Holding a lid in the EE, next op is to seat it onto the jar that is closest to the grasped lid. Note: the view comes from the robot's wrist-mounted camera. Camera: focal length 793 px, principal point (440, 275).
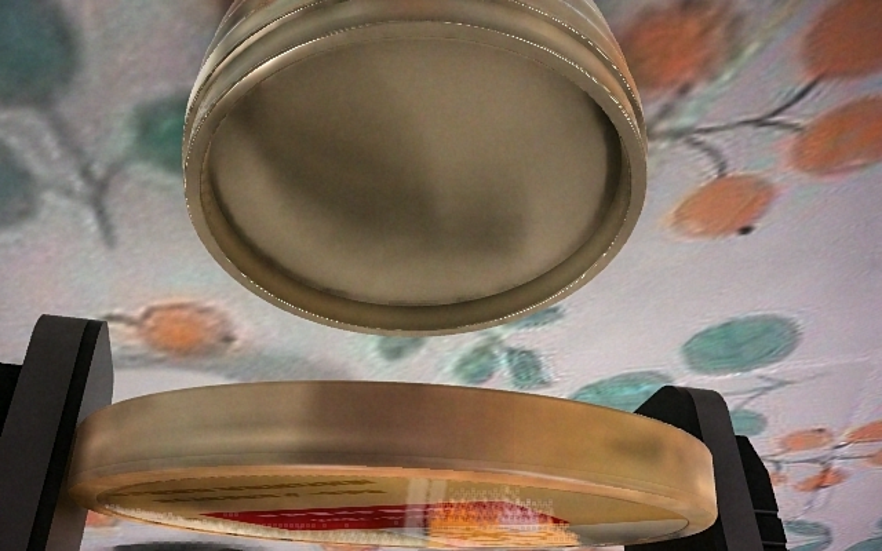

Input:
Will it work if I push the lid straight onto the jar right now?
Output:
Not yet. Tilt the lid's rear end 3° right and 14° closer to the camera, pivoting on its leading end. Shift the lid 3.1 mm right and 0.7 mm farther from the camera. Then push it straight on.
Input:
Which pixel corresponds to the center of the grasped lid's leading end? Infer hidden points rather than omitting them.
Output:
(399, 462)
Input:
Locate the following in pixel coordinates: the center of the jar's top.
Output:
(417, 215)
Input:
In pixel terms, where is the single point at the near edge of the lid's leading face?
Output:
(384, 379)
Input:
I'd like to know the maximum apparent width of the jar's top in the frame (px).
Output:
467
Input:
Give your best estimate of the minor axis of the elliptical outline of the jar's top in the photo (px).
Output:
314
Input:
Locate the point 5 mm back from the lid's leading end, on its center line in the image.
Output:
(396, 503)
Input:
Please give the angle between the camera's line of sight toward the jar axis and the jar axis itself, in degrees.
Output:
49
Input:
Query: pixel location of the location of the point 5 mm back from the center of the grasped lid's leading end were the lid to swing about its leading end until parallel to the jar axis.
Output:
(399, 501)
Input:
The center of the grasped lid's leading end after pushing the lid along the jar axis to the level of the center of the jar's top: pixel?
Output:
(398, 212)
